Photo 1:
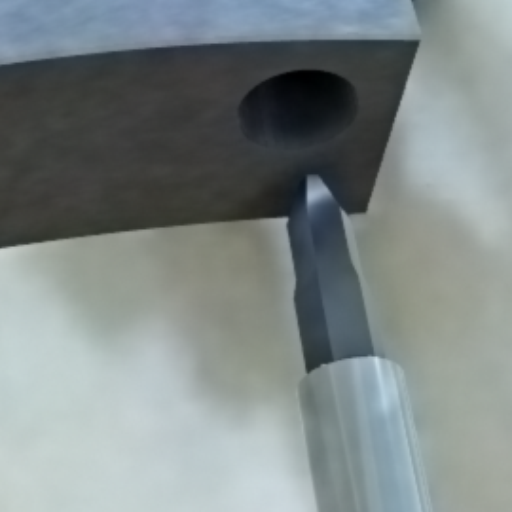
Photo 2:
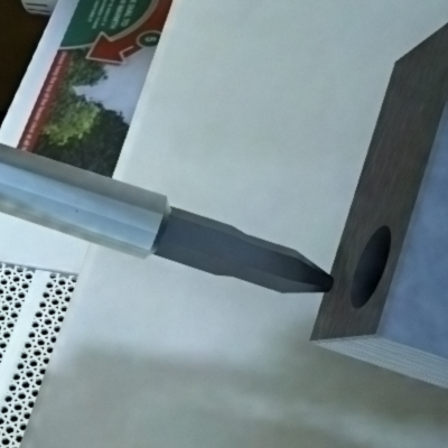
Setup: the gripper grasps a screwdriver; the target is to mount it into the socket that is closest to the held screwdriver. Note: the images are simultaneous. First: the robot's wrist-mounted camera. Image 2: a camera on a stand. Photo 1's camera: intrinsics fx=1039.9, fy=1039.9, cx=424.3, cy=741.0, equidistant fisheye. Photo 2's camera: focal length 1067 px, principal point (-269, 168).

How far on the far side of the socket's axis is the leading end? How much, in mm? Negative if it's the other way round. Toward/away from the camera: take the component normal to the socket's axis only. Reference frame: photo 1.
8.5

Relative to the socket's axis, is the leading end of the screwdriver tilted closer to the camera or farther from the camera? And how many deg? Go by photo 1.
0°

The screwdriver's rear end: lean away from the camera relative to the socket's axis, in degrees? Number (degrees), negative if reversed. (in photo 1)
0

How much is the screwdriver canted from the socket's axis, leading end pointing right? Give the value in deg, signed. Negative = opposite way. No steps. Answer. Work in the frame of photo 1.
0
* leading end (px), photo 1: (311, 180)
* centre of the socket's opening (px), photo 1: (298, 111)
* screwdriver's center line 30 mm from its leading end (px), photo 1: (367, 475)
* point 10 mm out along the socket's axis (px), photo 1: (315, 199)
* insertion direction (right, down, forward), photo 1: [-0.19, -0.97, 0.11]
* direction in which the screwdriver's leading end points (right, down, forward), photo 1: [-0.19, -0.98, 0.12]
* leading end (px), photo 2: (330, 285)
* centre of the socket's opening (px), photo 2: (370, 267)
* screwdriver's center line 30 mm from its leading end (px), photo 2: (91, 206)
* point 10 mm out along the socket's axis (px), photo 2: (281, 239)
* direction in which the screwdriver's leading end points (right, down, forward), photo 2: [0.91, 0.32, -0.27]
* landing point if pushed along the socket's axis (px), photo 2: (342, 288)
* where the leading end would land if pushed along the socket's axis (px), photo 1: (308, 169)

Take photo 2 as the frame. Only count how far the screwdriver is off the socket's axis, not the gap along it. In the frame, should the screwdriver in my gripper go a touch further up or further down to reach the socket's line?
up

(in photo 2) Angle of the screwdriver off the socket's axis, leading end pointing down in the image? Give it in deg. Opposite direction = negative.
0

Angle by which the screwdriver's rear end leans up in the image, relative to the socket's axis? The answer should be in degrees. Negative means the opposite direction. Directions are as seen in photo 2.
0
